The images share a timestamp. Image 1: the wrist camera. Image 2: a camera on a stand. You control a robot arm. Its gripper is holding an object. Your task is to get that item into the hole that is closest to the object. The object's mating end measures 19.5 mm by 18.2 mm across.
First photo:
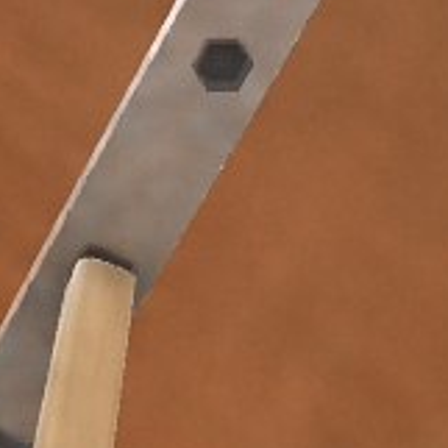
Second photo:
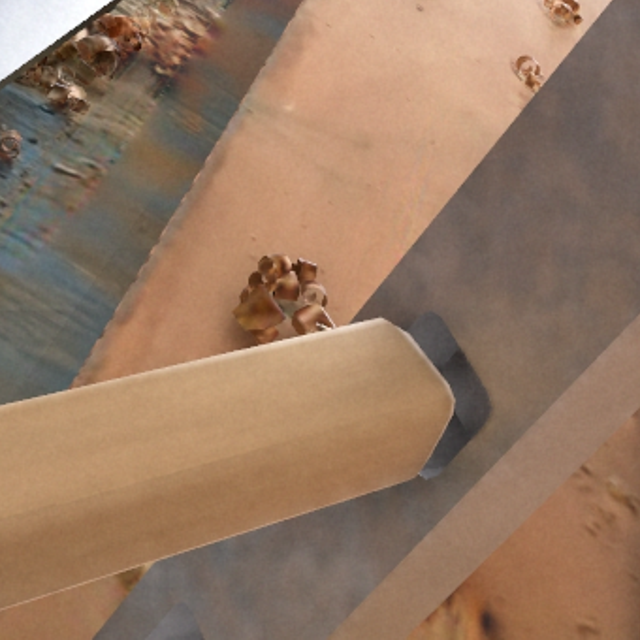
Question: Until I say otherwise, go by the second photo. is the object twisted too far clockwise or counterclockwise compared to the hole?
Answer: counterclockwise

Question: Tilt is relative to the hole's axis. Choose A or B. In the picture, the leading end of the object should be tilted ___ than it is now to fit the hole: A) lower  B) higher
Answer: A

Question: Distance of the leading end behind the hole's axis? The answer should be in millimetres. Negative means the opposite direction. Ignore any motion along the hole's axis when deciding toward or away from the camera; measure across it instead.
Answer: -0.1

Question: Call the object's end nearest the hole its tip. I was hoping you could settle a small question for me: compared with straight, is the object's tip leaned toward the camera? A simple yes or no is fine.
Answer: Yes
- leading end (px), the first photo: (100, 281)
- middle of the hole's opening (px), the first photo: (101, 277)
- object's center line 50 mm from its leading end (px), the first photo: (83, 385)
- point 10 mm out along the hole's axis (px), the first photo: (100, 290)
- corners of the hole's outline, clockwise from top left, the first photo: (87, 239), (143, 267), (115, 313), (60, 287)
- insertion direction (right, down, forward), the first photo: [0.02, -0.35, 0.94]
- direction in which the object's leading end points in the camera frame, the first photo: [0.07, -0.53, 0.85]
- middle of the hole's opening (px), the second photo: (428, 394)
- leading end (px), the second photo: (411, 394)
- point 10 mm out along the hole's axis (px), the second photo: (380, 398)
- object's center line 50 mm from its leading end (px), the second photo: (93, 482)
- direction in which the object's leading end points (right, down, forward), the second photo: [0.72, -0.15, 0.68]
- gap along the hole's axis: 3.7 mm
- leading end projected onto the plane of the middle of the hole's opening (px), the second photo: (428, 393)
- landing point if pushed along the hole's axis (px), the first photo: (101, 276)
